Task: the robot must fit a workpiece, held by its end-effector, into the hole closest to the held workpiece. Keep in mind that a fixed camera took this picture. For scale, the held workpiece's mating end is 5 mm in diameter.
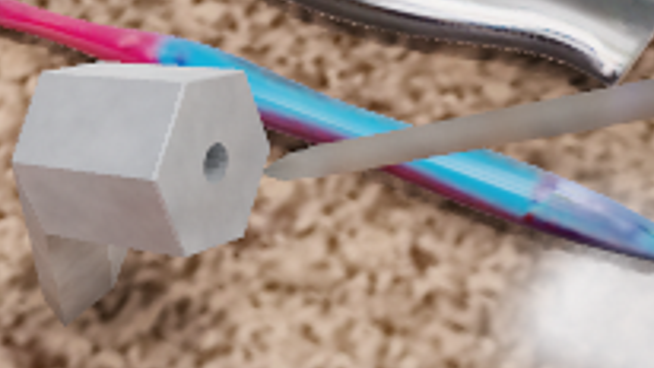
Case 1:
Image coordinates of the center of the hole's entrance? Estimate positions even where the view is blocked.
(216, 163)
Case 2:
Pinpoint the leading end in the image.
(264, 171)
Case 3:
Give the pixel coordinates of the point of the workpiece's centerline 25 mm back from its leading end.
(400, 145)
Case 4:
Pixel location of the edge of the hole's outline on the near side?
(204, 162)
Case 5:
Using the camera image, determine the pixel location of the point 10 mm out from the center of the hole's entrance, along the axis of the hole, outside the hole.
(270, 169)
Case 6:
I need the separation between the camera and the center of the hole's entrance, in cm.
22.4 cm
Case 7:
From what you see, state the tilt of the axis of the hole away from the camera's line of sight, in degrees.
56
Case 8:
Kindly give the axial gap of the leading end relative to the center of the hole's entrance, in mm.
4.5
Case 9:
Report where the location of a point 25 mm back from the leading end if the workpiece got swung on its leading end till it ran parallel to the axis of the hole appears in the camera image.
(409, 188)
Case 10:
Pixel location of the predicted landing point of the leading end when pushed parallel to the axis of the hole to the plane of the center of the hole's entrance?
(240, 168)
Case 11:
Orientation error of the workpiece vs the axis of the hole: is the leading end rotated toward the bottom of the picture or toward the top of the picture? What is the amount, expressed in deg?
14° down
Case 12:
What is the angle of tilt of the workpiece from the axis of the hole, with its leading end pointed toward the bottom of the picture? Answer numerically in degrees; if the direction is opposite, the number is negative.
14
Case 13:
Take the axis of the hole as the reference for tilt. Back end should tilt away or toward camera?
away
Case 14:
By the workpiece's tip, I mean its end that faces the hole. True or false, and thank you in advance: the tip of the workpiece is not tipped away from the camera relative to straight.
False
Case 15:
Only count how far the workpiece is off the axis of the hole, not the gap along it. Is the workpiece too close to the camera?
No.
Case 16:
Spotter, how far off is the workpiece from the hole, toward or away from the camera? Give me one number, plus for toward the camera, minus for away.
-7.3 mm
